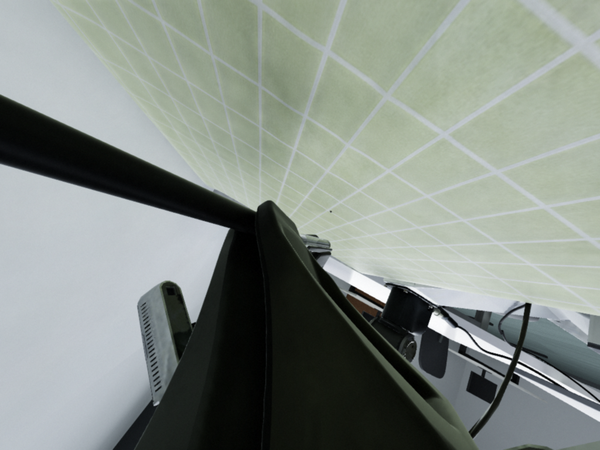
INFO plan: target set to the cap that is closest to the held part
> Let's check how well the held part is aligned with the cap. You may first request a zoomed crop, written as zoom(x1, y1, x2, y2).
zoom(250, 200, 350, 300)
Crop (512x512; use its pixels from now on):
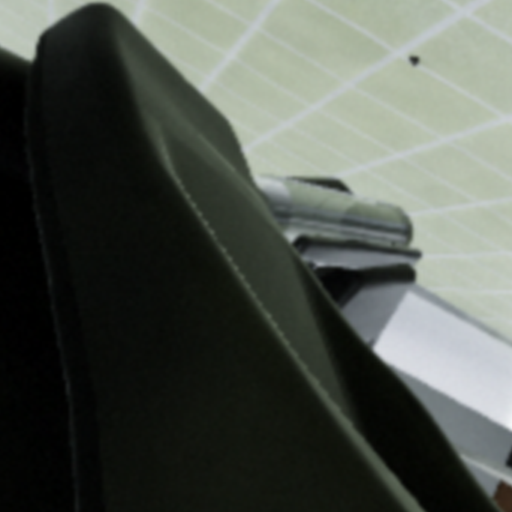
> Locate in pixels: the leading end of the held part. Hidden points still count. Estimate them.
(264, 209)
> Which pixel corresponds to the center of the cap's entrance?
(262, 209)
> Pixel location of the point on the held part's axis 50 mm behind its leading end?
(66, 136)
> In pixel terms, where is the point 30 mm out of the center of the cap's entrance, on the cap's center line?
(123, 185)
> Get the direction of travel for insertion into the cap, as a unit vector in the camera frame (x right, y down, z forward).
[0.51, 0.16, 0.84]
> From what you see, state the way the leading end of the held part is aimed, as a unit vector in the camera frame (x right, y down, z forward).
[0.35, 0.20, 0.92]
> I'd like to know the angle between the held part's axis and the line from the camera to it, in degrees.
21°
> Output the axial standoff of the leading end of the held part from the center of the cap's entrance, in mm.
2.4 mm
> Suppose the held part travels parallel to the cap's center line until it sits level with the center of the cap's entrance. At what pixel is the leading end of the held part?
(273, 210)
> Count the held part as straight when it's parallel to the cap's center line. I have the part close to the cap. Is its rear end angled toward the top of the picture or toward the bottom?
Top
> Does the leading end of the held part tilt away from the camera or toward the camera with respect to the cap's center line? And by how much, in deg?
away, 10°
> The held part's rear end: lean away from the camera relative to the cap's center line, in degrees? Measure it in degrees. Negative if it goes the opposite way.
-10
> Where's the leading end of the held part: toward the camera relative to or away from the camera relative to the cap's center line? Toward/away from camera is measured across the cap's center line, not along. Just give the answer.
toward
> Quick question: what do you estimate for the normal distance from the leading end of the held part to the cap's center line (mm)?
1.7 mm
